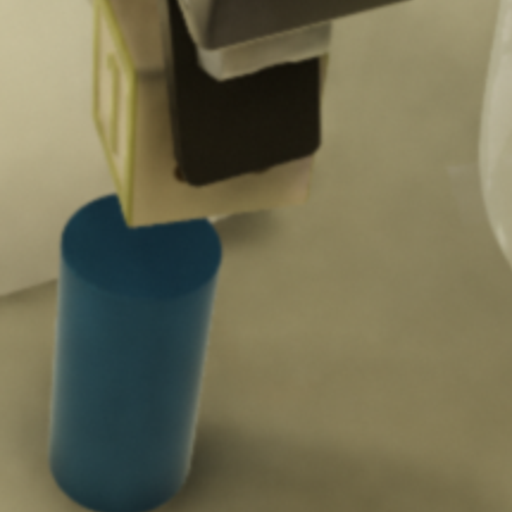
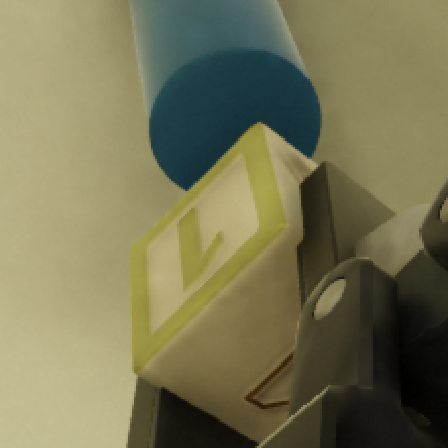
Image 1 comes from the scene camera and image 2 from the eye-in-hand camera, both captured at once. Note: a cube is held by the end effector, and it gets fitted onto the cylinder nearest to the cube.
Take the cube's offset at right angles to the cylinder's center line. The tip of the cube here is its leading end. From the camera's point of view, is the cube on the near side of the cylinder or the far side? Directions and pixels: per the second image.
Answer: The far side.
